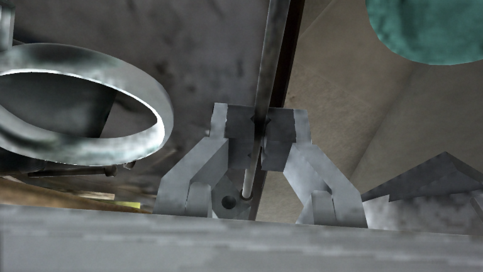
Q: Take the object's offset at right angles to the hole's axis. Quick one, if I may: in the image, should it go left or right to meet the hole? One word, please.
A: left
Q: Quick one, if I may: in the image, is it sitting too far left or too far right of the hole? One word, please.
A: right
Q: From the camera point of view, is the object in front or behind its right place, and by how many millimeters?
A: Behind, 3.2 mm
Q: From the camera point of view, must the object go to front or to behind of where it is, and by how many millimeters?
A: To front, 3.2 mm
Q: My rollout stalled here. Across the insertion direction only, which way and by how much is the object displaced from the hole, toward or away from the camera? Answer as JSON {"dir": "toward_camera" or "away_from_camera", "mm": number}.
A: {"dir": "away_from_camera", "mm": 3.2}
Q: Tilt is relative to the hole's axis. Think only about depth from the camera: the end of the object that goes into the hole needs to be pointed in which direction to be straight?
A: Toward the camera
